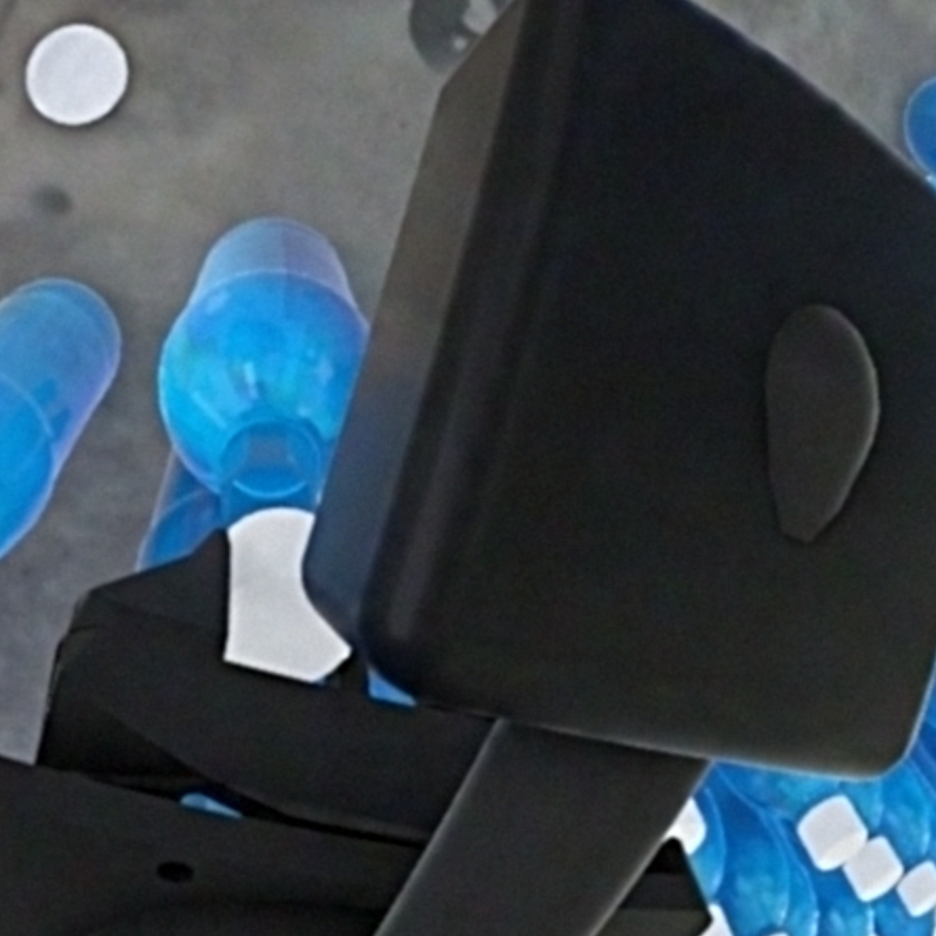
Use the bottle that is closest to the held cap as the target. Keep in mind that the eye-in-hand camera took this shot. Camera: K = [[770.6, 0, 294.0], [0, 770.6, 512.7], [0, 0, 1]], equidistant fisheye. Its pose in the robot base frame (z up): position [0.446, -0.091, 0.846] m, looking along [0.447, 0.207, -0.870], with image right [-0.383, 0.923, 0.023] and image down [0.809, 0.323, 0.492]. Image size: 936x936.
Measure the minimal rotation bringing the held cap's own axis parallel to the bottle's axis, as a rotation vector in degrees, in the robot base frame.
[-1, -1, 0]
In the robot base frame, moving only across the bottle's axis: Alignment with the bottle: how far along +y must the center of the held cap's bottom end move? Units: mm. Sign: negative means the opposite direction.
-5
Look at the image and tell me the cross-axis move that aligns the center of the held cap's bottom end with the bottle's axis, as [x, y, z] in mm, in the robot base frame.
[-4.3, -5.0, 0.0]
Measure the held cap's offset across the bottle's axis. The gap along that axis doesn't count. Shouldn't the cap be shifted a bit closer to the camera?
Yes
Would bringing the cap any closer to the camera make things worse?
No
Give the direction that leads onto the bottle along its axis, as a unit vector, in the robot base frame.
[0.00, 0.00, -1.00]
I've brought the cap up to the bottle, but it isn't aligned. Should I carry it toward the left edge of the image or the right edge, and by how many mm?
The left edge, 3 mm
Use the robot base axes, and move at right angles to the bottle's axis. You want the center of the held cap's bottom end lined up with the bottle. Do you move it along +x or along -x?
-x
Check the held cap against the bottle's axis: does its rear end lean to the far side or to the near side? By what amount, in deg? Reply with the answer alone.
Far side, 1°
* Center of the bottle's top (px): (269, 503)
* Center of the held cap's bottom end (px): (282, 567)
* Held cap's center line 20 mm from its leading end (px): (281, 622)
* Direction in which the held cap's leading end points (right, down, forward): [-0.01, -0.50, 0.87]
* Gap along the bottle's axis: 19 mm
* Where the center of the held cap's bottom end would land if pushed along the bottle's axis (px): (281, 524)
